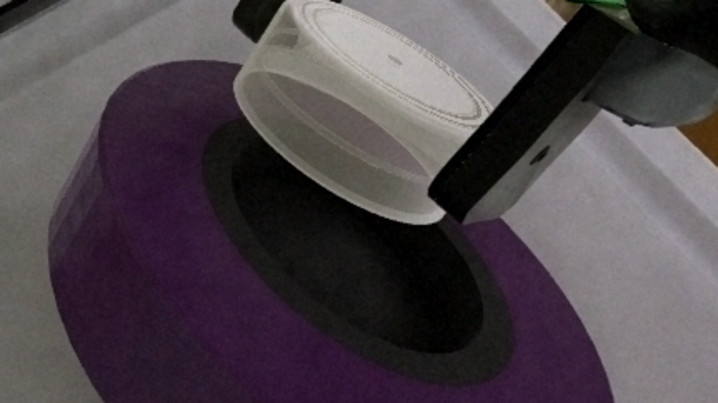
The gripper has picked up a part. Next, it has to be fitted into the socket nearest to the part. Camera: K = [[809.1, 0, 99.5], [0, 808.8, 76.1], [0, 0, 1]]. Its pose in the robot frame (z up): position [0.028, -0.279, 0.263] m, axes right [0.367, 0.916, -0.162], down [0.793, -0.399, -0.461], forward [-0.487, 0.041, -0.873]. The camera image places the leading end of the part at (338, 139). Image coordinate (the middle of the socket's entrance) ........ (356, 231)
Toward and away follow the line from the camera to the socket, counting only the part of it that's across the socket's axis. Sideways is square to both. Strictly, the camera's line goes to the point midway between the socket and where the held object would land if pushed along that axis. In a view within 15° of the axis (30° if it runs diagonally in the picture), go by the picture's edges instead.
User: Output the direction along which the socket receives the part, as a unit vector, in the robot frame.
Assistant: [0.22, -0.66, -0.72]

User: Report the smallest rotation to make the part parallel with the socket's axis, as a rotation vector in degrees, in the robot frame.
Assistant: [3, 3, -1]

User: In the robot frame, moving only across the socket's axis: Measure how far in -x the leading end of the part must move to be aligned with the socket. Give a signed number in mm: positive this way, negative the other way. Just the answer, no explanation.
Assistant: -16.0
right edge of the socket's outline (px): (482, 327)
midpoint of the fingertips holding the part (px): (349, 119)

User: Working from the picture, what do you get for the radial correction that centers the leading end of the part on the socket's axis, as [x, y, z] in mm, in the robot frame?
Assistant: [16.0, -3.1, 7.8]
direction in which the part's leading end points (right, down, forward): [-0.43, 0.80, 0.43]
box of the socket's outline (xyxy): [231, 135, 483, 353]
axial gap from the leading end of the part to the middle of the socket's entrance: 5.5 mm

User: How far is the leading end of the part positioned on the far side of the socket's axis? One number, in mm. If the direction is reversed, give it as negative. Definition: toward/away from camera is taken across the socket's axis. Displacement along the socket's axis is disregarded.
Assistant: 13.6

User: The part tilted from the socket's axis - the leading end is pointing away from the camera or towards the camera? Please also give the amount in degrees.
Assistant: 4 degrees towards

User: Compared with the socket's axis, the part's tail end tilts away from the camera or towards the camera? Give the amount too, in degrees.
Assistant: 4 degrees away
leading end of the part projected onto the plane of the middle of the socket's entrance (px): (322, 161)
